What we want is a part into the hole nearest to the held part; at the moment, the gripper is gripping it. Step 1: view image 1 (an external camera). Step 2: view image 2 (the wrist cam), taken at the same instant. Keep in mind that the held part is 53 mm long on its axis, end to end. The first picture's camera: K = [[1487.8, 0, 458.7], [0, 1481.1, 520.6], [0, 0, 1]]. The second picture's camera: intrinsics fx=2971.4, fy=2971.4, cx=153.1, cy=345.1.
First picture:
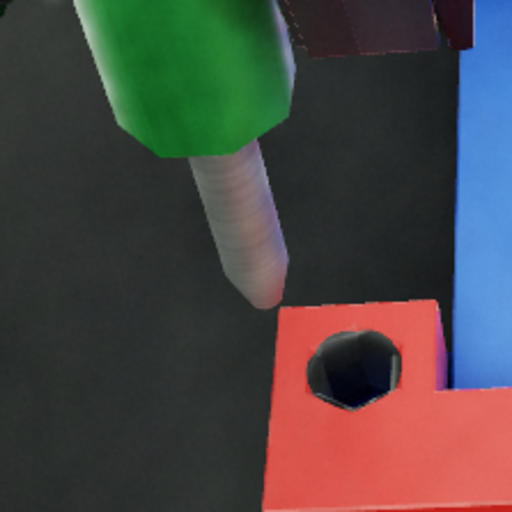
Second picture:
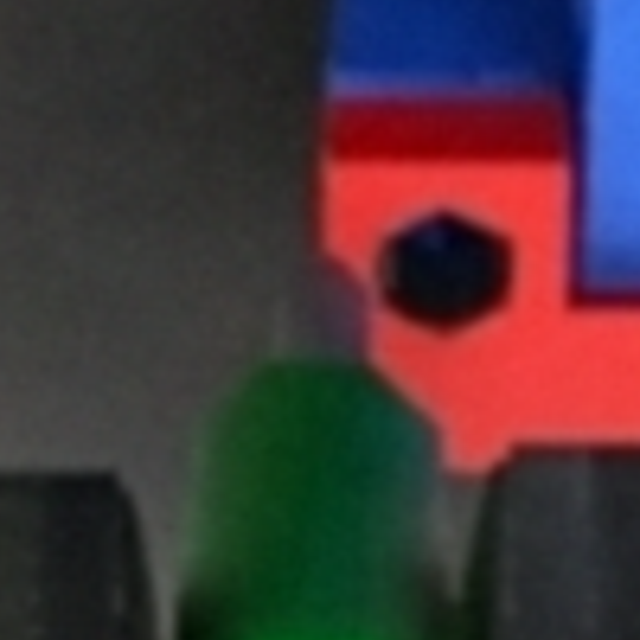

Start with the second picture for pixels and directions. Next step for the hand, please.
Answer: Swing the part's rear end 4° further from the camera, pivoting on its leading end. Shift the part 8 mm to the right and 4 mm further from the camera. Then guide it straight in.
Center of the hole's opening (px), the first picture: [354, 367]
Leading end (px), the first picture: [266, 299]
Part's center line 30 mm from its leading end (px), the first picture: [192, 43]
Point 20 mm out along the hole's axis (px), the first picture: [318, 232]
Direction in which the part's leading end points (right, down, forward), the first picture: [0.09, 0.55, 0.83]
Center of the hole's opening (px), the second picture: [444, 270]
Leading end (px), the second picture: [327, 270]
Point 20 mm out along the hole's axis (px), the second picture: [447, 439]
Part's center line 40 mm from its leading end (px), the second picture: [314, 618]
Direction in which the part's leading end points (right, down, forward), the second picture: [0.07, -0.48, 0.88]
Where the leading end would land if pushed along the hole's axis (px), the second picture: [329, 220]
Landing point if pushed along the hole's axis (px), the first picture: [280, 339]
